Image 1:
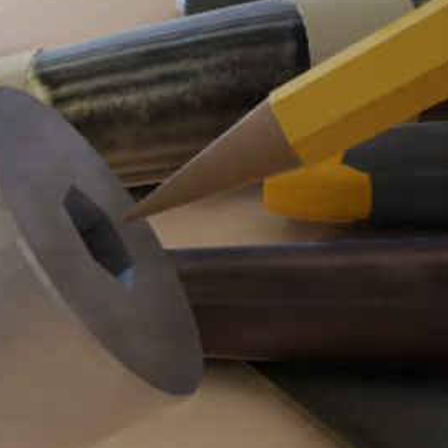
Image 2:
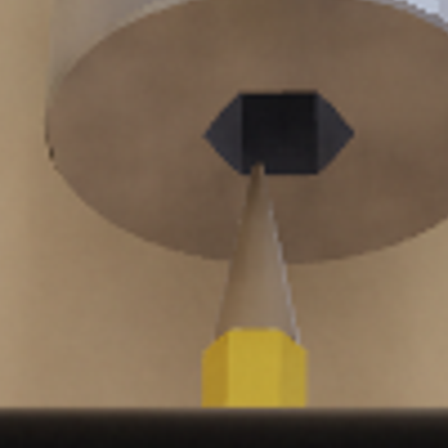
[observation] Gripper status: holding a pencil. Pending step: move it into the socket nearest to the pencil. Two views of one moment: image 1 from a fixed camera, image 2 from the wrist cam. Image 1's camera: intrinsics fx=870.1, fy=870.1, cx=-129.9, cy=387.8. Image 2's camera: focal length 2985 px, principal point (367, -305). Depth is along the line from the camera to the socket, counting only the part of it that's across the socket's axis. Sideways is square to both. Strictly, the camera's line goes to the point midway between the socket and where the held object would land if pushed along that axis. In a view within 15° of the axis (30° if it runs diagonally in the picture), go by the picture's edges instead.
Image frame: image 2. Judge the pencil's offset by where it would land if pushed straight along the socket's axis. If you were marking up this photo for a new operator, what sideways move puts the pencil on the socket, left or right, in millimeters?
Right, 1.7 mm
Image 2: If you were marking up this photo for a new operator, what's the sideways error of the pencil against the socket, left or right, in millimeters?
Left, 1.7 mm
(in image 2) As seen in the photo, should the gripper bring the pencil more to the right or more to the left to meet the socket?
It should bring it more to the right.
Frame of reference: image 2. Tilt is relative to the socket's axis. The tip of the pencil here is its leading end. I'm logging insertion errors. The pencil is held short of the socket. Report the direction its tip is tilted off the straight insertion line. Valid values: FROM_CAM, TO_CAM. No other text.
TO_CAM
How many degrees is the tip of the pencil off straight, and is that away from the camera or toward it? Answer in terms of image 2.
5.0°, toward the camera
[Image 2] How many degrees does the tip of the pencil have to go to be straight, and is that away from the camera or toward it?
5.0°, away from the camera
